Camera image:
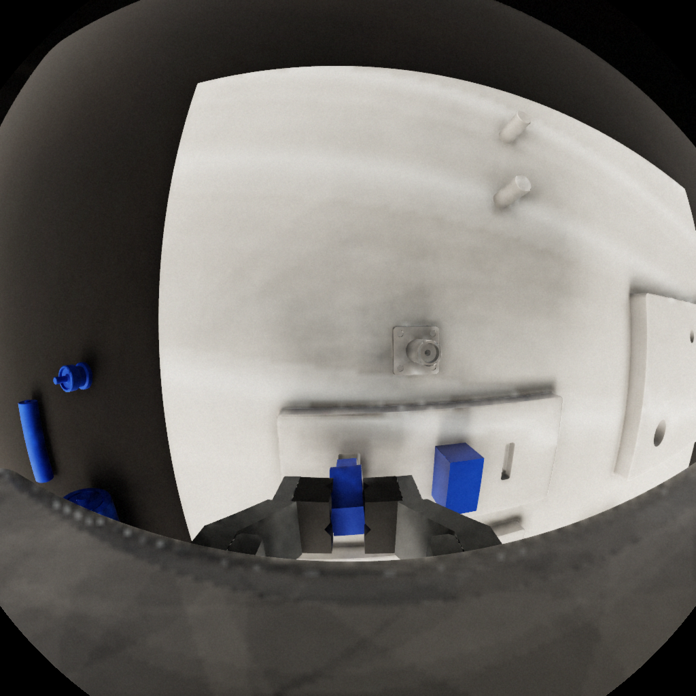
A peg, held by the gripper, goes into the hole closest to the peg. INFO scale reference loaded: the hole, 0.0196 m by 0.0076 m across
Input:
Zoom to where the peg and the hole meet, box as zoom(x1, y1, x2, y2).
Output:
zoom(300, 430, 410, 540)
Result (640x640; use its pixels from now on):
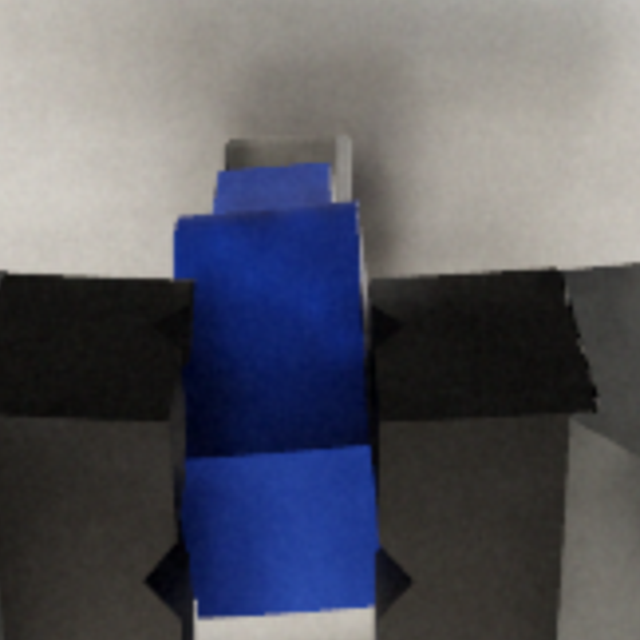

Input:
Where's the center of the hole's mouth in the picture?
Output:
(290, 279)

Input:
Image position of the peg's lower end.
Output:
(291, 303)

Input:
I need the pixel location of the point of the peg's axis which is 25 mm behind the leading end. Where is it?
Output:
(281, 534)

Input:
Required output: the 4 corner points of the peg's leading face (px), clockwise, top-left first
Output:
(217, 171), (330, 161), (361, 425), (253, 434)

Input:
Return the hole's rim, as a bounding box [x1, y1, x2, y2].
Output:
[224, 134, 352, 413]

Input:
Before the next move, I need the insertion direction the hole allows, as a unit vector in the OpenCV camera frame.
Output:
[-0.04, -0.04, 1.00]

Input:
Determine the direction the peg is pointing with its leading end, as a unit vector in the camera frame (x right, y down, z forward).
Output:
[0.02, -0.03, 1.00]

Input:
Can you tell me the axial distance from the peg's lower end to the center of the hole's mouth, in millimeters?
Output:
3 mm

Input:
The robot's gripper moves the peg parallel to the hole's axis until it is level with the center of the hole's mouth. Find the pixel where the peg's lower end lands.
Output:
(288, 281)

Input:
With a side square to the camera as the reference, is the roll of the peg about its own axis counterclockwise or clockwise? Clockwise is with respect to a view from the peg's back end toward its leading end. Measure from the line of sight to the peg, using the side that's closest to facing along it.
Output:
counterclockwise

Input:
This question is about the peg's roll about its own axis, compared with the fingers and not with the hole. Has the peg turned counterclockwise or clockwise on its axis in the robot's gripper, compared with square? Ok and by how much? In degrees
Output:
counterclockwise, 5 degrees

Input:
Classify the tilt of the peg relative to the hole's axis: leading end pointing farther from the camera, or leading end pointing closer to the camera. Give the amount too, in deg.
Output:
farther, 1 degree

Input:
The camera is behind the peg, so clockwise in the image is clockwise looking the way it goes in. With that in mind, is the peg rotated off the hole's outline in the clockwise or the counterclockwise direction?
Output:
It's rotated off in the counterclockwise direction.

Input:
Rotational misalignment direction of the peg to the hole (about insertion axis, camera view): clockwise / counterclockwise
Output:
counterclockwise

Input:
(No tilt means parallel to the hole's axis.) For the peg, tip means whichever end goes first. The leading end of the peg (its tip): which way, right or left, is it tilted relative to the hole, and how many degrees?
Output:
Right, 4°

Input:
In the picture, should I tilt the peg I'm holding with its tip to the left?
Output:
Yes

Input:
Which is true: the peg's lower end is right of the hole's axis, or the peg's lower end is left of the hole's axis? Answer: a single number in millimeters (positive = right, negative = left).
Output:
0
